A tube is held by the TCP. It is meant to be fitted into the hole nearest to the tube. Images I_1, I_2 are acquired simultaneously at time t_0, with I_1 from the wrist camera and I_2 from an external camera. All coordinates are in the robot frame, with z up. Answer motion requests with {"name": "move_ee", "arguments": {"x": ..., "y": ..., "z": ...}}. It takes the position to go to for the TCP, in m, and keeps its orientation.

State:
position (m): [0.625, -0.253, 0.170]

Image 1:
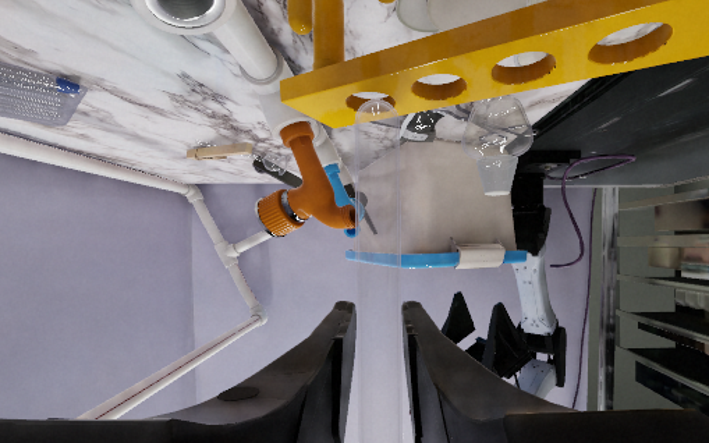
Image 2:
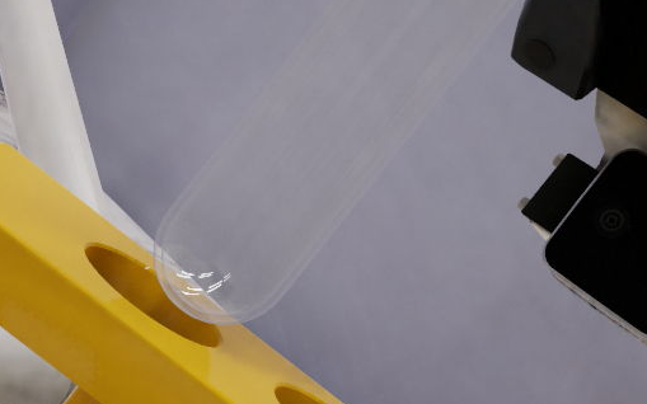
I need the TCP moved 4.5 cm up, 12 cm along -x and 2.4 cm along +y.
{"name": "move_ee", "arguments": {"x": 0.505, "y": -0.229, "z": 0.215}}
